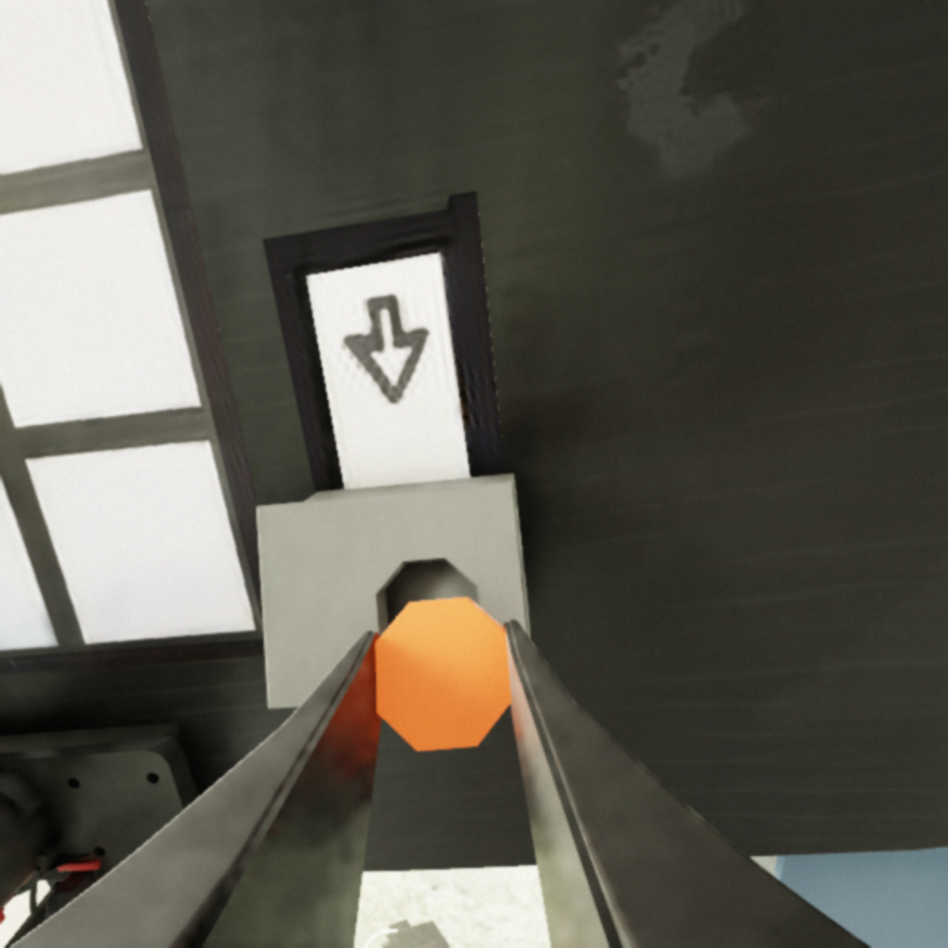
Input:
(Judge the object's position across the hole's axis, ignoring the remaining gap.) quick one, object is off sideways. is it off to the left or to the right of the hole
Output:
to the right

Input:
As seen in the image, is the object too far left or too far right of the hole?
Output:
Too far right

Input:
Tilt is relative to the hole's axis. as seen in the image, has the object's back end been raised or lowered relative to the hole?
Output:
it's been raised.

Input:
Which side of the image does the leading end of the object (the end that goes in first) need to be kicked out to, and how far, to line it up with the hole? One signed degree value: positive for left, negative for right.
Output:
-4°

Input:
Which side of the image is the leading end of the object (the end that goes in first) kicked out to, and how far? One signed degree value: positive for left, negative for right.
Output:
4°

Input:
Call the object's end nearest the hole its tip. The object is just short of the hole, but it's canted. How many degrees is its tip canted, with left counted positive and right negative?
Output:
+4°

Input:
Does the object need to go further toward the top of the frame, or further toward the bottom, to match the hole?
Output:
Further toward the top

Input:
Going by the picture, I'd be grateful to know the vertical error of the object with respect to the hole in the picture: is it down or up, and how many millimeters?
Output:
Down, 5 mm
